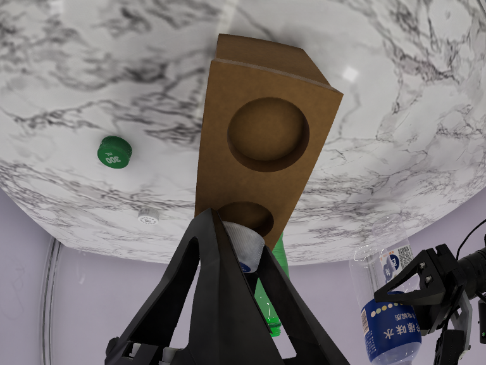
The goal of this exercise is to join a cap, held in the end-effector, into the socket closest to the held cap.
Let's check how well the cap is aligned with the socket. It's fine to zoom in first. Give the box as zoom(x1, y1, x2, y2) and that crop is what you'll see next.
zoom(150, 150, 290, 290)
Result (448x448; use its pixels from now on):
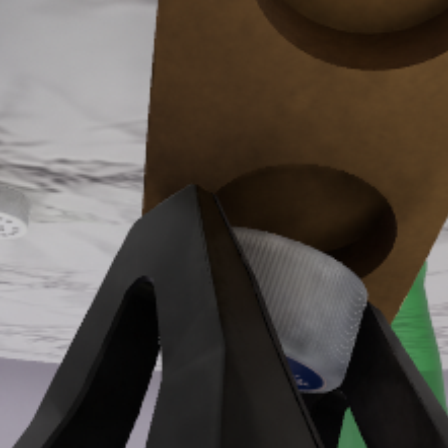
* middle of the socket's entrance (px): (298, 235)
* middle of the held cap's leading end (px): (275, 274)
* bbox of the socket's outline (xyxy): [201, 164, 396, 293]
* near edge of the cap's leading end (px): (267, 231)
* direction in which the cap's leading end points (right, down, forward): [0.28, -0.77, 0.58]
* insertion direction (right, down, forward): [0.01, -0.61, 0.79]
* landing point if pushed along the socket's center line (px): (276, 246)
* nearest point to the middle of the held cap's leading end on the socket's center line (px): (298, 263)
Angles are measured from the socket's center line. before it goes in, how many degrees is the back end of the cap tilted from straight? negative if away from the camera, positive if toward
-16°
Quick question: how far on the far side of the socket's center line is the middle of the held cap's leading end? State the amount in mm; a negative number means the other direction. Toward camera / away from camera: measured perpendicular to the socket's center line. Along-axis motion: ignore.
+2.8
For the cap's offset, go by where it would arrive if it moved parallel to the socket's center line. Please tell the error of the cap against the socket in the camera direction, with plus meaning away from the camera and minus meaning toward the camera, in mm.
+2.8 mm
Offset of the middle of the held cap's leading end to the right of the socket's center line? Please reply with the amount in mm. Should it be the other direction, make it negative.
-3.6
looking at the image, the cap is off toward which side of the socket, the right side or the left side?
the left side
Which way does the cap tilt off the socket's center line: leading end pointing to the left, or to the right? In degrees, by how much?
right, 15°
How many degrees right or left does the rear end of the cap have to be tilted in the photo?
15° right.
